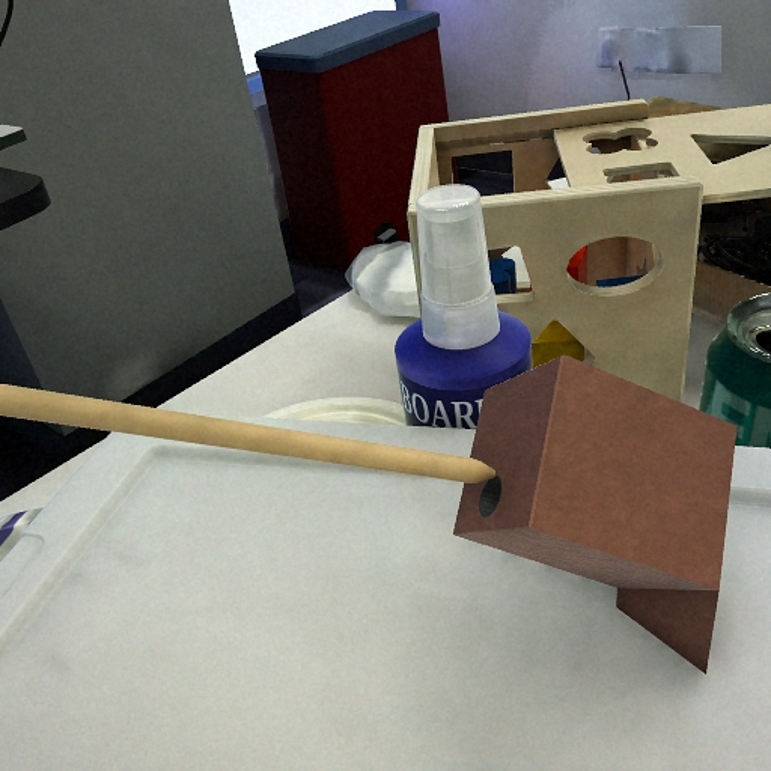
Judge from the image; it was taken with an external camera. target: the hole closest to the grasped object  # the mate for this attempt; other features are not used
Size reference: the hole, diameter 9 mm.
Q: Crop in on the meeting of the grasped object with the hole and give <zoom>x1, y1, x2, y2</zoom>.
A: <zoom>380, 410, 540, 570</zoom>
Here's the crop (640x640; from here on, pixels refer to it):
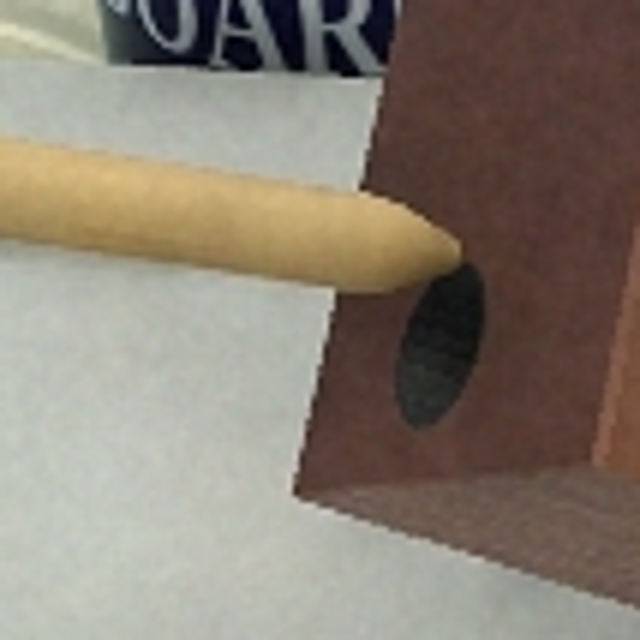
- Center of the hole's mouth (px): (440, 344)
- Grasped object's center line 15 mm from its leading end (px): (211, 219)
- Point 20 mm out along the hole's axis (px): (130, 237)
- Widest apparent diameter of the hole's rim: 158 px
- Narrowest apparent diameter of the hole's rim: 69 px
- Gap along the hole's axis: 1.4 mm
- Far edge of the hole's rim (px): (408, 331)
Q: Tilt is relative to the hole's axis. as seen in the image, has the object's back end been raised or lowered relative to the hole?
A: it's been lowered.
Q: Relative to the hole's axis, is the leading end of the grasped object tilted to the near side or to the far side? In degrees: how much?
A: 0.9° to the far side
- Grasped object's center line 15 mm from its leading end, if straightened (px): (221, 174)
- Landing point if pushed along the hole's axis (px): (473, 263)
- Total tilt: 9.8°
